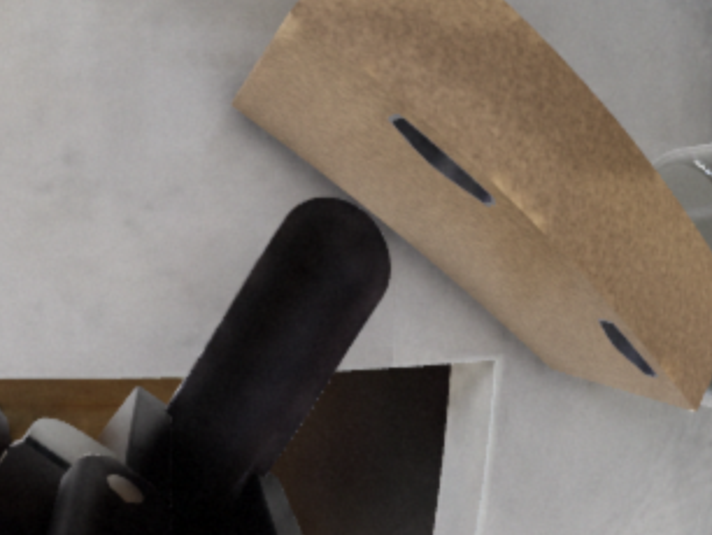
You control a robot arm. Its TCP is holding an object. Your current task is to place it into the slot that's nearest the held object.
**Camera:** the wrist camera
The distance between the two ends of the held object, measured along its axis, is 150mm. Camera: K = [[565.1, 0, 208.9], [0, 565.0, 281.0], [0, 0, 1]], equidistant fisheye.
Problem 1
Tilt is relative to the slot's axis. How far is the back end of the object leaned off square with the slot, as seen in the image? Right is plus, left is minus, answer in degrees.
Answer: 3°
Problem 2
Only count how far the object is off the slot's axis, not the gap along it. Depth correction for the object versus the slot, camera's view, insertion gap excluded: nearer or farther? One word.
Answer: farther
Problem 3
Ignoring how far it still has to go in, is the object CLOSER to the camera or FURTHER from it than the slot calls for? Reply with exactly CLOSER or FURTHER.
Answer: CLOSER
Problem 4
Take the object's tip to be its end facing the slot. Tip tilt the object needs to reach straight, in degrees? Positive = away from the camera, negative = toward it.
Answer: -12°
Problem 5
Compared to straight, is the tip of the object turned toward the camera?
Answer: No
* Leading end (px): [361, 212]
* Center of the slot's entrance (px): [441, 162]
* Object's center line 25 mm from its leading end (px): [299, 315]
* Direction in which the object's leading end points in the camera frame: [0.55, -0.80, 0.24]
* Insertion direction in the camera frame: [0.57, -0.82, 0.02]
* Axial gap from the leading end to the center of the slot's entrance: 21.3 mm
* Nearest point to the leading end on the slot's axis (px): [393, 241]
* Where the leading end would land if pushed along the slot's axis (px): [413, 132]
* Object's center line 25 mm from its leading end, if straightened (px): [292, 316]
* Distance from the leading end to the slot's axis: 9.9 mm
